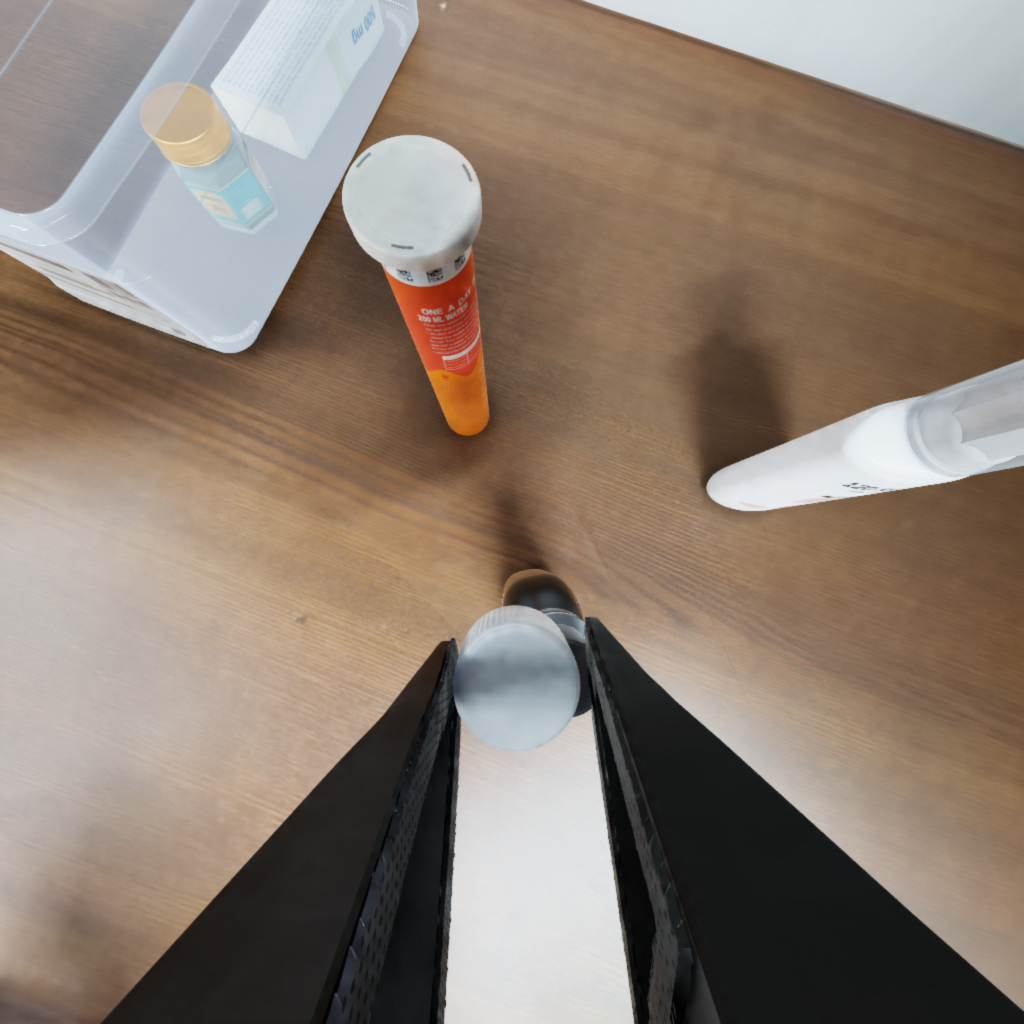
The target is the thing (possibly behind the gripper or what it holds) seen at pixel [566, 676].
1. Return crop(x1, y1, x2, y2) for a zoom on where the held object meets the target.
crop(320, 530, 640, 850)
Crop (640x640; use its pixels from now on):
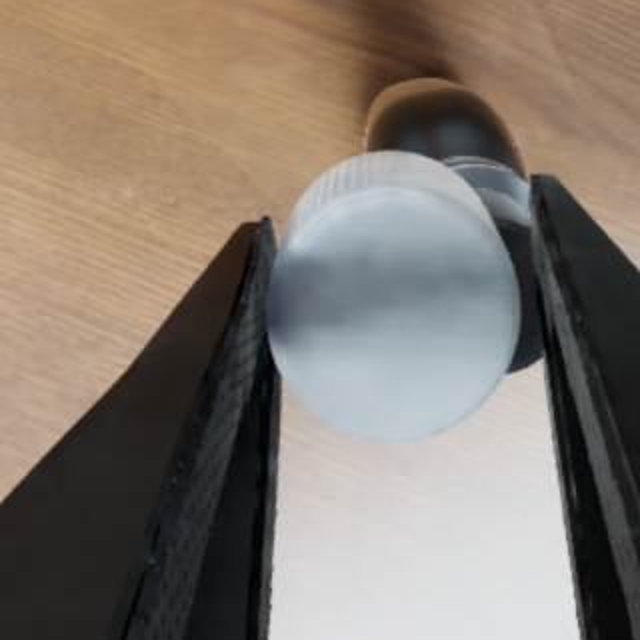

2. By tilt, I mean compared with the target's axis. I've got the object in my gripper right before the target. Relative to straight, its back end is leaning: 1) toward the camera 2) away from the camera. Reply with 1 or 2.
2

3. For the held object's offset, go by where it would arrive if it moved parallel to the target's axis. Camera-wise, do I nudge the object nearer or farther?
farther

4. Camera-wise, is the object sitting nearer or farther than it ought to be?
nearer

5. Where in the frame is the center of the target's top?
x=493, y=292

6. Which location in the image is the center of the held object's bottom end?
x=389, y=260

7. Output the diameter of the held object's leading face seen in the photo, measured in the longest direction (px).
223 px

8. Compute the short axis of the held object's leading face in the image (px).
217 px

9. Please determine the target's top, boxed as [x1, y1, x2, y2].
[414, 212, 570, 375]

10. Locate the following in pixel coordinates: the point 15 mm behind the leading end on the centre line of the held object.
x=393, y=311

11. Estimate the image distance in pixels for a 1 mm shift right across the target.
7.1

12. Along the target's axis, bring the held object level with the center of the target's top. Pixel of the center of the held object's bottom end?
x=388, y=253

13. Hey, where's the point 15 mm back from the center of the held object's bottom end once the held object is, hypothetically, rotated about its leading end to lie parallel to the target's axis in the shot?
x=394, y=300
